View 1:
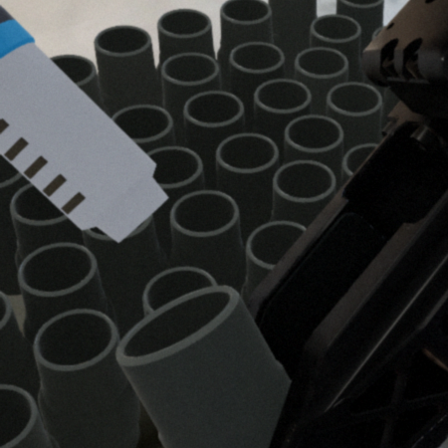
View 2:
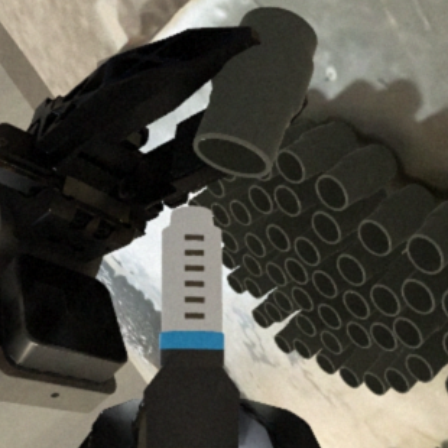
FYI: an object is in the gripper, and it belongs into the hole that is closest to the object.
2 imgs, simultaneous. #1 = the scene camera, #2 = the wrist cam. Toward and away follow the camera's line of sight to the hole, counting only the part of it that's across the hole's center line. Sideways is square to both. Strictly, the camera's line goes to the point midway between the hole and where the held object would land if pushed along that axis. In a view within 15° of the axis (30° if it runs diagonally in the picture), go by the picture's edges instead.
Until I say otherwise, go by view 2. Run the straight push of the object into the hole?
No. Tilt the object's rear end 19° to the left and 2° away from the viewer, pivoting on its leading end. Shift the object 4.5 mm to the right. Then slide it straight in.
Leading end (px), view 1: [143, 220]
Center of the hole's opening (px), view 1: [176, 320]
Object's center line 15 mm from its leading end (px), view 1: [70, 149]
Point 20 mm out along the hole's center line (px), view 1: [114, 216]
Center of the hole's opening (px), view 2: [231, 158]
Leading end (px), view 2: [191, 212]
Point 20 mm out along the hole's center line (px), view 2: [206, 225]
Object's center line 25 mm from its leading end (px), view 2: [192, 311]
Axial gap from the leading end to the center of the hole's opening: 18.1 mm
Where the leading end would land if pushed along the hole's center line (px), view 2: [214, 152]
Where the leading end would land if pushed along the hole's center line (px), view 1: [198, 314]

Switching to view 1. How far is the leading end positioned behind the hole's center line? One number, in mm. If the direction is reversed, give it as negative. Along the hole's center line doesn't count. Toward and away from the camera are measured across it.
-3.0

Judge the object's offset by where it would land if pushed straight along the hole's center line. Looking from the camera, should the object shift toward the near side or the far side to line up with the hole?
Far side

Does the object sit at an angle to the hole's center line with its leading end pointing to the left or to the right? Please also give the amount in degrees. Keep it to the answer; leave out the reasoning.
15° right

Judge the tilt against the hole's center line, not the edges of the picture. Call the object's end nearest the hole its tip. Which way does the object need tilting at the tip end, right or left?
Left
